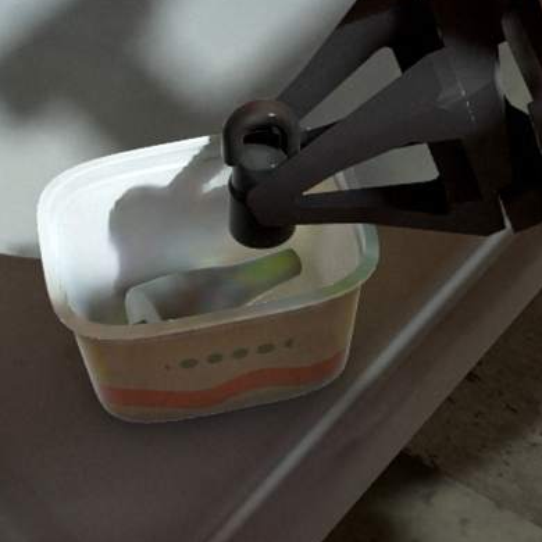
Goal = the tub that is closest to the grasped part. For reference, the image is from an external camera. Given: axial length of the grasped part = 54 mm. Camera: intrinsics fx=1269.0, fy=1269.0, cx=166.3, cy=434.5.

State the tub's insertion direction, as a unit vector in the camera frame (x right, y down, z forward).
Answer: [0.09, 0.59, 0.81]

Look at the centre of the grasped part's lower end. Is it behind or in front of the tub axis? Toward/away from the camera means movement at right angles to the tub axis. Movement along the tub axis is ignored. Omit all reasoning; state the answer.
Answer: in front

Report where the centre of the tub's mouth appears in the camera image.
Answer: (202, 224)

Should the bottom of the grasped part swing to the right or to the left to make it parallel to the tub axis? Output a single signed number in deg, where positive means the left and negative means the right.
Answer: -1

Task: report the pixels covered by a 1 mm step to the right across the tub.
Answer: 2.8

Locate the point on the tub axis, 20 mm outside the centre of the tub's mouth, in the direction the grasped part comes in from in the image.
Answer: (199, 182)

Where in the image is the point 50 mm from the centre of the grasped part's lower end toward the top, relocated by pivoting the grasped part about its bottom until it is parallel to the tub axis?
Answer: (257, 112)

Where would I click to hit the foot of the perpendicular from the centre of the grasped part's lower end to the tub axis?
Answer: (202, 220)

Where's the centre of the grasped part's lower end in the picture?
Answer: (262, 226)

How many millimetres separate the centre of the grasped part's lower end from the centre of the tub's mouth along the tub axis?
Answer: 2 mm

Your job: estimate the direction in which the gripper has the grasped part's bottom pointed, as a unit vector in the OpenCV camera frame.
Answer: [0.07, 0.58, 0.81]

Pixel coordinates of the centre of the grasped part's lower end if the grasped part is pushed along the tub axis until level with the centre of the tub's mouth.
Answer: (262, 231)

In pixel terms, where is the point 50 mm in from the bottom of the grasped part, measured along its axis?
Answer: (260, 112)
